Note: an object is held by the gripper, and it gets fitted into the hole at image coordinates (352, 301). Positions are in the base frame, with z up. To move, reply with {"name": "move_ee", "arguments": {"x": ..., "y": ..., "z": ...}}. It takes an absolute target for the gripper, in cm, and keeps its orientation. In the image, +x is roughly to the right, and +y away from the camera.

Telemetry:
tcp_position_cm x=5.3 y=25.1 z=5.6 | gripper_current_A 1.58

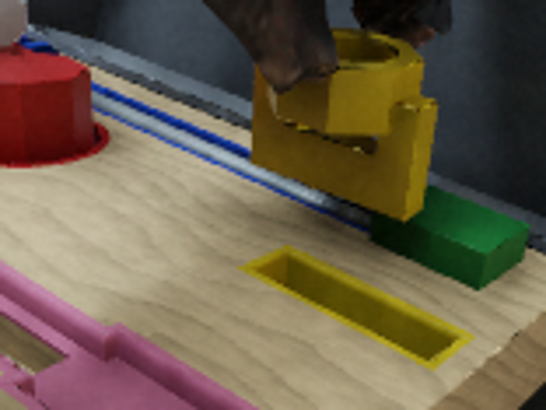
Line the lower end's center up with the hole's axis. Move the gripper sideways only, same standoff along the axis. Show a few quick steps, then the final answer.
Now at x=5.3 y=25.1 z=5.6
Move by x=0.8 y=-2.5 z=0.0
x: 5.3 + 0.8 = 6.1
y: 25.1 - 2.5 = 22.6
z: 5.6 + 0.0 = 5.6
=> {"name": "move_ee", "arguments": {"x": 6.1, "y": 22.6, "z": 5.6}}
